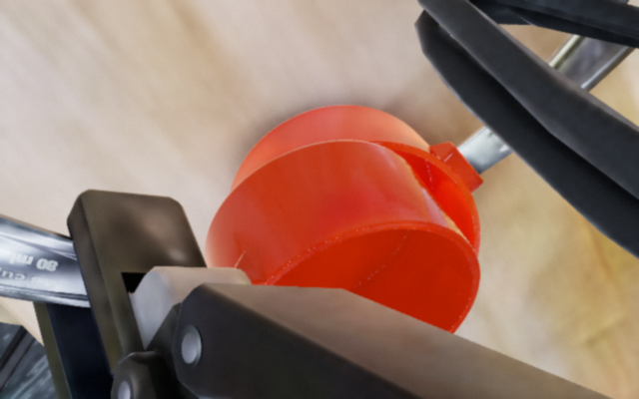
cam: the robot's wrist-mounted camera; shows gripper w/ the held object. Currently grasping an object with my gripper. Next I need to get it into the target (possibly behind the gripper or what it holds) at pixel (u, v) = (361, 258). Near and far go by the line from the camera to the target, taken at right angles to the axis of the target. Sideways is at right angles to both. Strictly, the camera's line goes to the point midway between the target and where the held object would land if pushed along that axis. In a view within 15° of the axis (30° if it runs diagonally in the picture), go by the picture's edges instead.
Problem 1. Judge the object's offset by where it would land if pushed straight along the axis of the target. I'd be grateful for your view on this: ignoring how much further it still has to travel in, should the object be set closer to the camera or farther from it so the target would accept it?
farther

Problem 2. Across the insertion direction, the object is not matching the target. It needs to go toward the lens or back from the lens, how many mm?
Back from the lens, 22.3 mm.

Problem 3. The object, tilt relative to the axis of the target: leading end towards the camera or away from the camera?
Towards

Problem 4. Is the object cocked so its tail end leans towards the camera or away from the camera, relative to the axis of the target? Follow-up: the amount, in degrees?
17° away

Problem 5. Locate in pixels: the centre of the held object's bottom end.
(314, 228)

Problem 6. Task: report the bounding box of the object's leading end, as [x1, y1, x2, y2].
[204, 136, 418, 304]

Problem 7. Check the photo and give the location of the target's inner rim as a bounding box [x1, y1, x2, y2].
[242, 148, 473, 353]

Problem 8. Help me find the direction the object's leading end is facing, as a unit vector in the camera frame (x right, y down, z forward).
[-0.32, -0.65, 0.69]

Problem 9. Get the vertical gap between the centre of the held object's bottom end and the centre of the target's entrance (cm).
1.04

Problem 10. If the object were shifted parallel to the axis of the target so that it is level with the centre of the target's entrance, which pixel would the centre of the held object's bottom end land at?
(306, 210)

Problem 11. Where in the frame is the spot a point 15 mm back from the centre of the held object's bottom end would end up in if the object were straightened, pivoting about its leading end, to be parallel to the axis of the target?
(327, 257)
